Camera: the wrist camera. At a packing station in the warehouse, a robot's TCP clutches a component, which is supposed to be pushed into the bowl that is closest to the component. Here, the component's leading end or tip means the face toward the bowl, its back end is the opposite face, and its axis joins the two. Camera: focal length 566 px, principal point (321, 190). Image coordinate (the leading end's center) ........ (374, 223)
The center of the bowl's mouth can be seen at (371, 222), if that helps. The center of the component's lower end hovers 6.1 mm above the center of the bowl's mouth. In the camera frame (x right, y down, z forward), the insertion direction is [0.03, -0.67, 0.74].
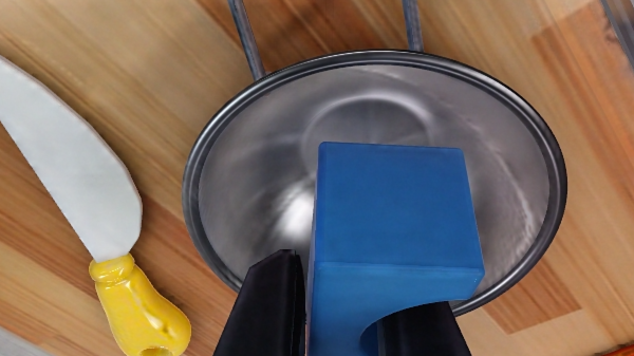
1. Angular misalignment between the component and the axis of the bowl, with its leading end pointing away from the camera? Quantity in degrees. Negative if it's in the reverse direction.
-10
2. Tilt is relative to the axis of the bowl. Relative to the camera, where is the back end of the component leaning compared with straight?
Away from the camera
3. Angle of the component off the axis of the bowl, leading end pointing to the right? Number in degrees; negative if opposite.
0
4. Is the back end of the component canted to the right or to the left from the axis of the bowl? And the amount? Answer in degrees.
0 degrees
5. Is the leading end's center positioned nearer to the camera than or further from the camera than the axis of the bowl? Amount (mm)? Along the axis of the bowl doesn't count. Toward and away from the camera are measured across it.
nearer, 6 mm
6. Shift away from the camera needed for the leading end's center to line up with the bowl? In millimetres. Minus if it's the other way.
6
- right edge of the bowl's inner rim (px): (553, 214)
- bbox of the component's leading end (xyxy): [307, 137, 467, 284]
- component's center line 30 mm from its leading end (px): (379, 341)
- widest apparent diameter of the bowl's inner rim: 360 px
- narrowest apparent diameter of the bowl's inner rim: 258 px
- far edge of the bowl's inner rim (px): (376, 325)
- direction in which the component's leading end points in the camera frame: [0.02, -0.79, 0.61]
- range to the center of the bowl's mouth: 14.7 cm
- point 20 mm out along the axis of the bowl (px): (374, 283)
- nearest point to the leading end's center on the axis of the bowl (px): (372, 239)
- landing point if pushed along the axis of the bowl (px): (373, 206)
